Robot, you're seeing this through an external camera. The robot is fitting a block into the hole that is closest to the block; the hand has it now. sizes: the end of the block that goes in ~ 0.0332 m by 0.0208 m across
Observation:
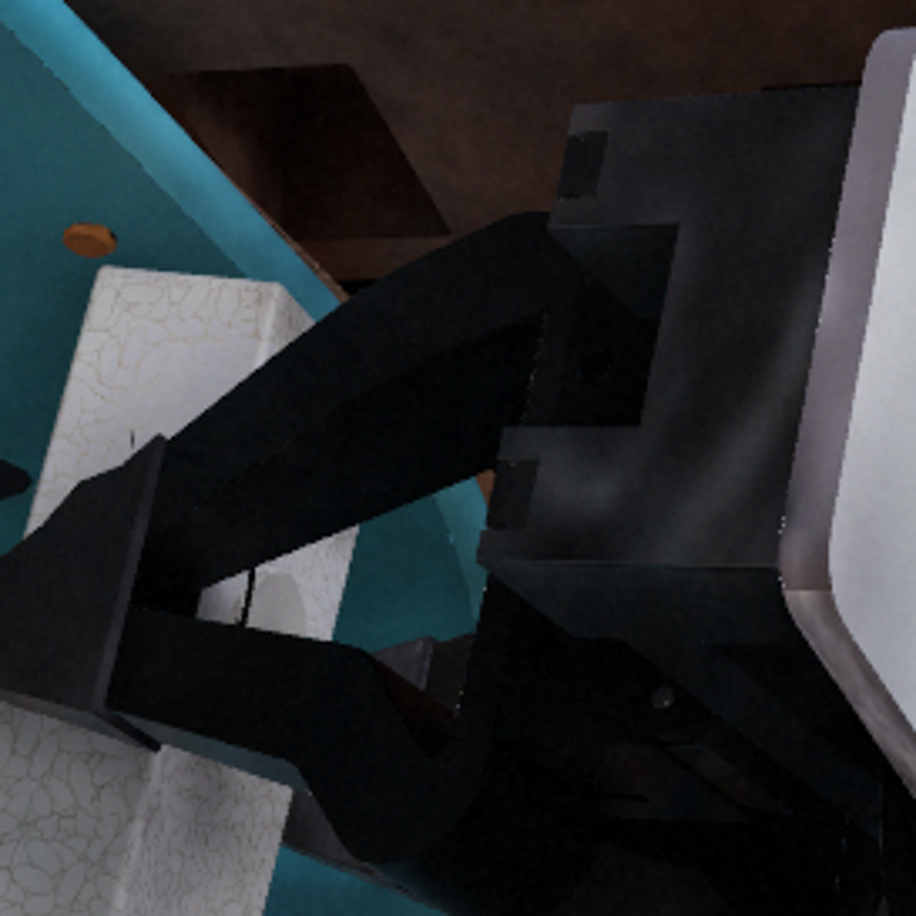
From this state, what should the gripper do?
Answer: Tilt the block's rear end 3° to the right and 9° toward the viewer, pivoting on its leading end. Move the block 2 mm to the right and 3 mm toward the viewer. Then guide it straight in.
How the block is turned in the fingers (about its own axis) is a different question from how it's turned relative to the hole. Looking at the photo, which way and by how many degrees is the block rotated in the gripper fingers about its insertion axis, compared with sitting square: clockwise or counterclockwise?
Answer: clockwise, 12°
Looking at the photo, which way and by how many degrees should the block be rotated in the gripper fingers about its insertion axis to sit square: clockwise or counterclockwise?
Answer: counterclockwise, 12°
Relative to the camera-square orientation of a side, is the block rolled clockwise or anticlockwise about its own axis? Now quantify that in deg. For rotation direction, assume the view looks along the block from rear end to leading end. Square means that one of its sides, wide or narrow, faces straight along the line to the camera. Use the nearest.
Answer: 26° anticlockwise
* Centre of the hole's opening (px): (309, 157)
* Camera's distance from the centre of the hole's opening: 34.3 cm
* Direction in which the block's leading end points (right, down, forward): [0.25, -0.93, 0.28]
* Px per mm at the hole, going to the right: 9.5
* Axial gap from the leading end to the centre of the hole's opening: 20 mm
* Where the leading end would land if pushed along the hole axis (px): (283, 166)
